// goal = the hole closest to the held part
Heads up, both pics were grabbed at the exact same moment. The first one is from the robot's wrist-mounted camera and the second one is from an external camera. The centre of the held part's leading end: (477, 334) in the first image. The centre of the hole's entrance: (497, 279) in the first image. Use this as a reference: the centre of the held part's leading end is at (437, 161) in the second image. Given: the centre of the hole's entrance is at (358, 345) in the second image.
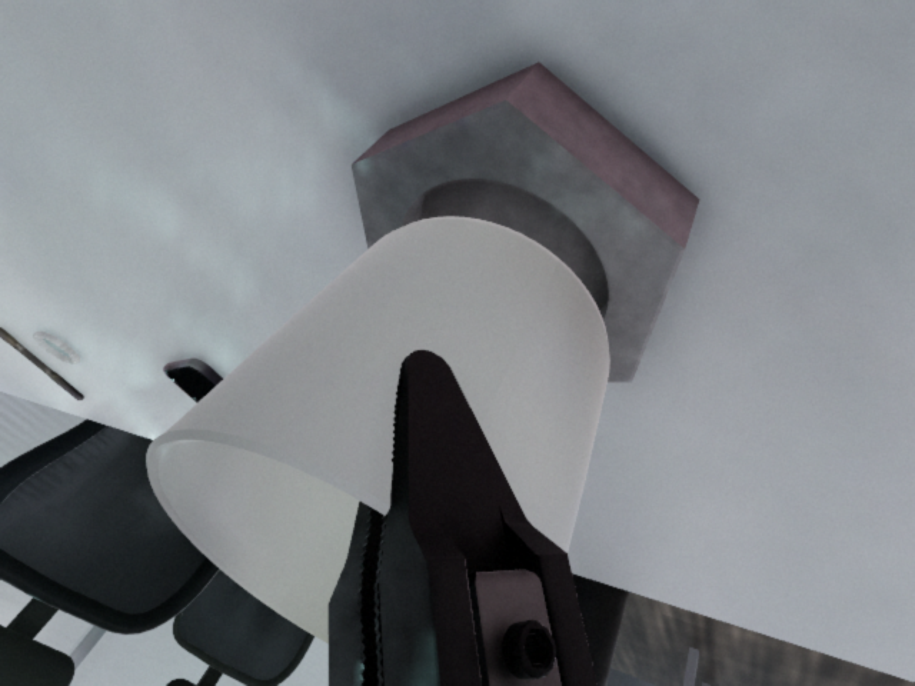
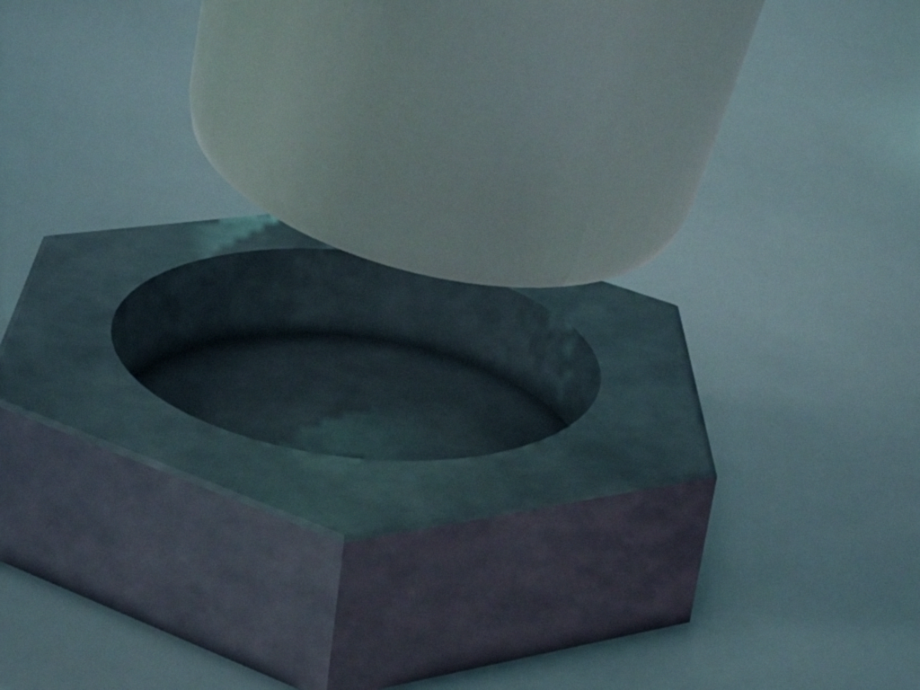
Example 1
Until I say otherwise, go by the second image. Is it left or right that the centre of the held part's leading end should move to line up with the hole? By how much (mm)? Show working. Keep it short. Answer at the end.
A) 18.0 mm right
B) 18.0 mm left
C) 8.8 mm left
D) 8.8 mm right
Leading end at (437, 161), hole at (358, 345)
Gap along the axis ≈ 38.5 mm
Pushed straight in, it lands at (408, 392)
Its miss has a component of 55.7 px right
Scale that way ≈ 6.31 px/mm
Offset = 55.7 / 6.31 = 8.8 mm
Answer: C
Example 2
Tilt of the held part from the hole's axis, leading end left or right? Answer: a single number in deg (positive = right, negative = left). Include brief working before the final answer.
Leading end at (437, 161)
20 mm back along its center line: (467, 40)
If it were straight, that would be at (454, 32)
The difference has a component of 14.2 px right
At about 6.89 px/mm, that's 14.2 / 6.89 = 2.1 mm
Its back end leans asin(2.1 / 20) = 6° that way, so its leading end points left
Answer: -6
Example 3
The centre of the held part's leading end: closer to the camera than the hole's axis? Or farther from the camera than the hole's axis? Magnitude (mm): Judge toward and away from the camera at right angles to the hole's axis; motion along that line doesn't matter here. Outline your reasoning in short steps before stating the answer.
The second image: leading end at (437, 161), hole at (358, 345)
The first image: leading end at (477, 334), hole at (497, 279)
Let g be the gap along the axis, d the offset away from the second image's camera, and s the offset to the right in the second image
s ≈ 8.8 mm
In the second image it looks 28.6 mm out along the axis: 0.91 g + 0.42 d - 0.01 s = 28.6
In the first image it looks 3.3 mm across the axis (right is positive): -0.66 d - 0.75 s = 3.3
Solving: g = 38.4 mm, d = -15.0 mm
Answer: 15.0 mm closer
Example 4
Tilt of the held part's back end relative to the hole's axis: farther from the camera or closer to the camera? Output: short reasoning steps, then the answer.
If it were straight, the held part would be seen about 70° from end-on
It's seen about 64° from end-on
Its back end leans 70 - 64 = 6° closer to the camera, so its leading end points farther from the camera
Answer: closer
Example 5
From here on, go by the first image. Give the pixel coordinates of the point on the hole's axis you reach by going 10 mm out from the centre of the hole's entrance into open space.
(486, 297)
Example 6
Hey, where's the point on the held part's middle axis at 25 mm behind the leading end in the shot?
(441, 393)
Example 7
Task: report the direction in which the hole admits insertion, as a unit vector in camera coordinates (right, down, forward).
[0.43, -0.70, 0.57]
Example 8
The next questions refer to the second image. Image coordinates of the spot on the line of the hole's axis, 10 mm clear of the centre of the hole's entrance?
(364, 288)
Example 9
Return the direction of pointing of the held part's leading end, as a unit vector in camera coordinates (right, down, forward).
[-0.22, 0.84, 0.50]
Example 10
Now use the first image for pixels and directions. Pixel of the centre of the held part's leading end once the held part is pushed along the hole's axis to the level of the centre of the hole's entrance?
(524, 253)
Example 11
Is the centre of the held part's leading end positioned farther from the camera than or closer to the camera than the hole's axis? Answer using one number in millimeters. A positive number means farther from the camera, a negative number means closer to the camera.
-17.2
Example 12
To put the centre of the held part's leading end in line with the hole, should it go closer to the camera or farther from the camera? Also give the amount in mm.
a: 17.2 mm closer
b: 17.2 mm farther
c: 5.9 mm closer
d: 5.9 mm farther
b
